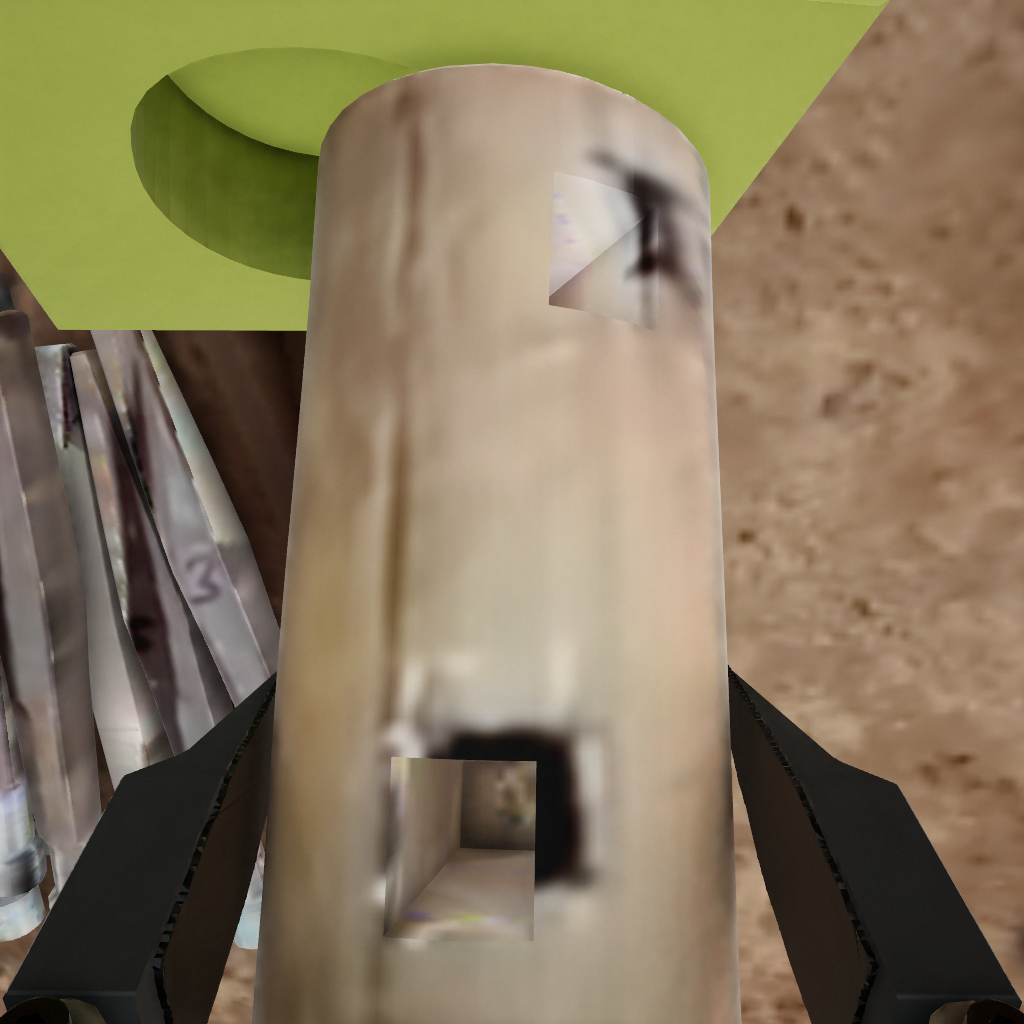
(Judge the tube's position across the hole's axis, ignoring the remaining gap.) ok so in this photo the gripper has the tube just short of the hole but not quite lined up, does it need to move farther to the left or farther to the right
farther to the left

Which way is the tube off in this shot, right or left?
It's off to the right.

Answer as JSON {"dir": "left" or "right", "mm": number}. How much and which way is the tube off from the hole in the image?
{"dir": "right", "mm": 29.8}

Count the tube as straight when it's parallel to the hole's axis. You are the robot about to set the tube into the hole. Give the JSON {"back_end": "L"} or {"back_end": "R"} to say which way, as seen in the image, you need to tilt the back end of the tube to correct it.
{"back_end": "R"}

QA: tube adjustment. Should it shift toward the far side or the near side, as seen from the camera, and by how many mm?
Far side, 7.2 mm

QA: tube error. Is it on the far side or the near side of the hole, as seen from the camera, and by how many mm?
Near side, 7.2 mm

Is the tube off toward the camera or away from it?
toward
